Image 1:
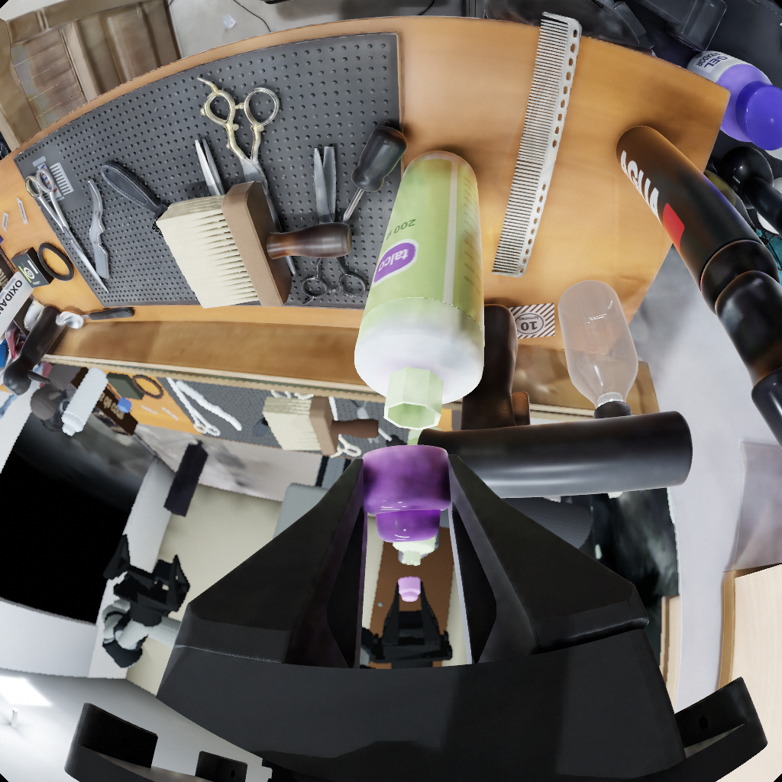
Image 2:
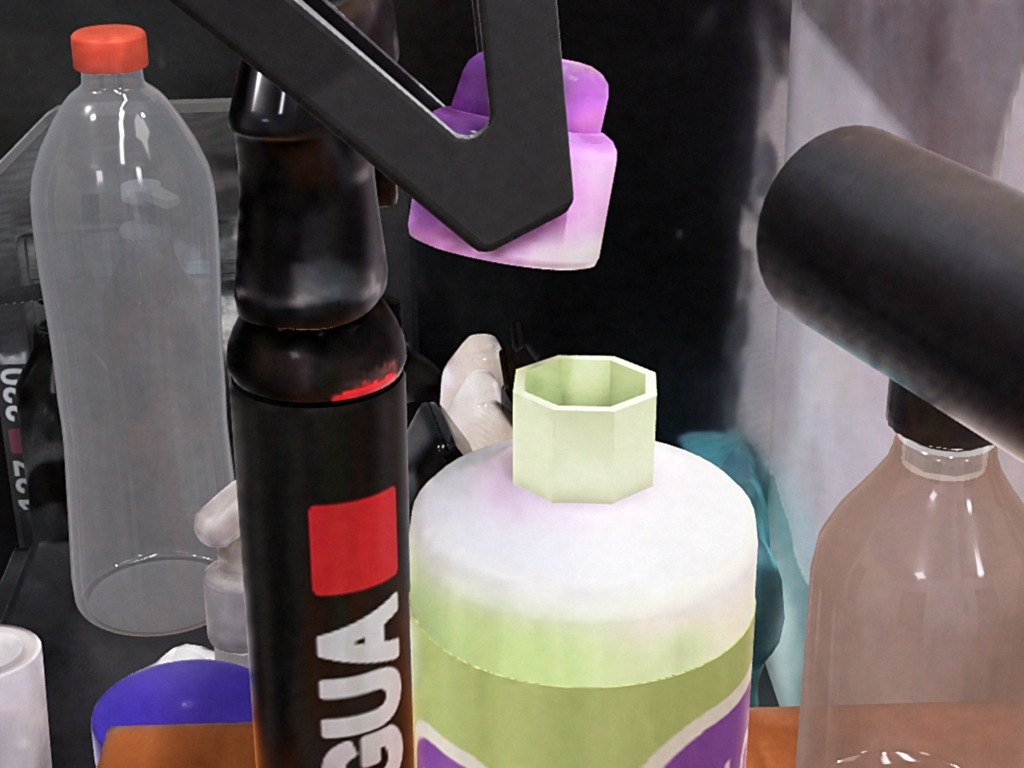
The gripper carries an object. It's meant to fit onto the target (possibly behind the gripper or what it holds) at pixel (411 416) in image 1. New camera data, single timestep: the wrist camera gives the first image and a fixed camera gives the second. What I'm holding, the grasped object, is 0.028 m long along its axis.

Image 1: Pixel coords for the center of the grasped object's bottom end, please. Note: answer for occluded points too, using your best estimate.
[404, 454]
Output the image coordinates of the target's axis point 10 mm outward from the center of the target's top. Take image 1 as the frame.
[408, 440]
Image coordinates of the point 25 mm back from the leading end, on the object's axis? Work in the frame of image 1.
[409, 532]
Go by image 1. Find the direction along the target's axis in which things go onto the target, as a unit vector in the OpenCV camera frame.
[0.14, -0.84, 0.53]
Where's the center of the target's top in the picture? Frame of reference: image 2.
[585, 381]
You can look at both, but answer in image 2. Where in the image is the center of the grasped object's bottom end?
[502, 250]
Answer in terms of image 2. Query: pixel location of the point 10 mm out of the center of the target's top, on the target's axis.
[585, 318]
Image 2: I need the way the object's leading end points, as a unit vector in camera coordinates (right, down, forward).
[-0.17, 0.96, 0.21]
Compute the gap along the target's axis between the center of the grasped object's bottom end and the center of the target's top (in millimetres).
20.5 mm
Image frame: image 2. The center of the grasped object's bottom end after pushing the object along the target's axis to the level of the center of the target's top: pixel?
[502, 382]
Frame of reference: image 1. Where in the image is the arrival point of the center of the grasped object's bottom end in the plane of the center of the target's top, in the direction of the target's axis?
[412, 399]
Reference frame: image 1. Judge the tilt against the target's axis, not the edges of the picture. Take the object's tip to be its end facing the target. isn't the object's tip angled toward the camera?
yes
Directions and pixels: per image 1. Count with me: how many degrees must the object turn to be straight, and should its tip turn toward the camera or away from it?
10 degrees, away from the camera.
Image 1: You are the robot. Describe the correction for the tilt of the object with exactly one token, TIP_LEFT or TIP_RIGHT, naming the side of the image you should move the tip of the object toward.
TIP_RIGHT
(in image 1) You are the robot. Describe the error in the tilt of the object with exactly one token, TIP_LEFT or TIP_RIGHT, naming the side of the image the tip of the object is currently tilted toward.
TIP_LEFT
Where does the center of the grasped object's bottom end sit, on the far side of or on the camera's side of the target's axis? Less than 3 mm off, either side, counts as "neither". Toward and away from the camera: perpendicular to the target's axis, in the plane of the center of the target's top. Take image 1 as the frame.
camera's side
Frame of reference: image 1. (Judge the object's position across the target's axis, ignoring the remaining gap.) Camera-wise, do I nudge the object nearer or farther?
farther
